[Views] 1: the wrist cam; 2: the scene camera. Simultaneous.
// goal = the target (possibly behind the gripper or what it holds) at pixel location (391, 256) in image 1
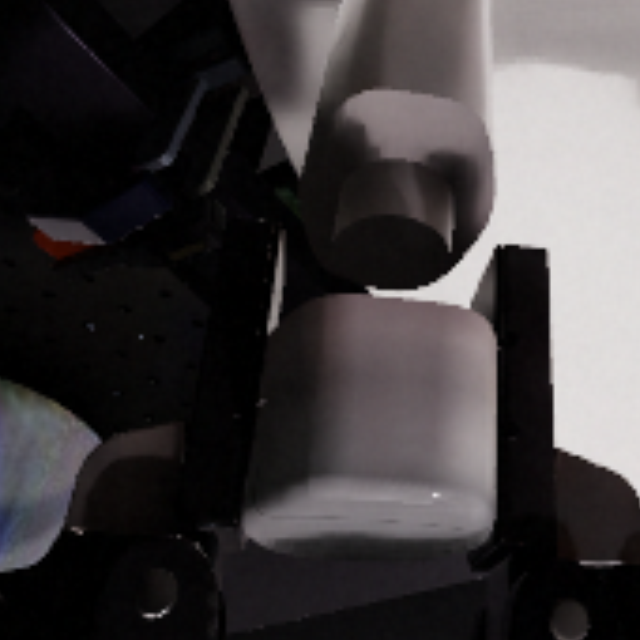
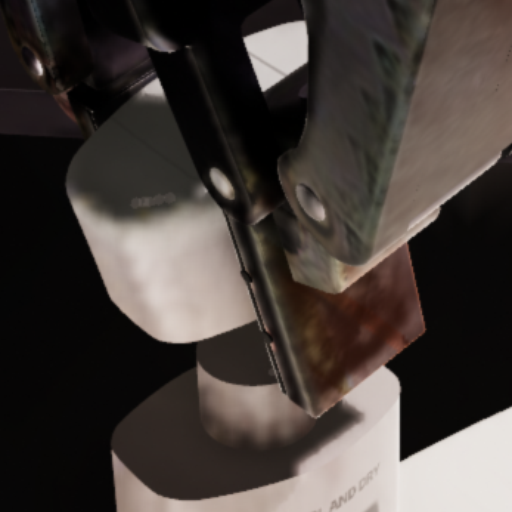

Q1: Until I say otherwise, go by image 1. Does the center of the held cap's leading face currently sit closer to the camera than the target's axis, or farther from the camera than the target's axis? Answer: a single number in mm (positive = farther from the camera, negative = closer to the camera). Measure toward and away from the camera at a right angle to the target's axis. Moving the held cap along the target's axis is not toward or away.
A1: -1.8
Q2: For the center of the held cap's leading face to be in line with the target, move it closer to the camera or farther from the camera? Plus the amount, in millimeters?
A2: Farther, 1.8 mm
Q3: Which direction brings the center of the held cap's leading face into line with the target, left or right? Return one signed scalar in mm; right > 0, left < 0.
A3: 0.5
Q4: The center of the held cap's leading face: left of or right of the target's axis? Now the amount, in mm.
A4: Left, 0.5 mm
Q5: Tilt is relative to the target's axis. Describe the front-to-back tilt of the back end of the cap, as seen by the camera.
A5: Leaning away from the camera
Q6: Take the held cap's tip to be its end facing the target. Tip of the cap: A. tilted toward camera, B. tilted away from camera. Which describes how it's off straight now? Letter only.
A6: A
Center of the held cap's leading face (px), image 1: (379, 359)
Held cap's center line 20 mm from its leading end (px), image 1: (366, 525)
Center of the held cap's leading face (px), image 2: (260, 231)
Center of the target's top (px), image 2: (256, 348)
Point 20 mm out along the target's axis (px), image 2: (252, 231)
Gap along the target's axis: 19.0 mm
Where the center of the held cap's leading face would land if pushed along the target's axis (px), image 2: (264, 342)
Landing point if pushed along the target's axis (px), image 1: (389, 248)
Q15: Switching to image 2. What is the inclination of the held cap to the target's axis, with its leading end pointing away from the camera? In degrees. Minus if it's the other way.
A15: 11
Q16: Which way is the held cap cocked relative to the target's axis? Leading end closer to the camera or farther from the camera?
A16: Farther
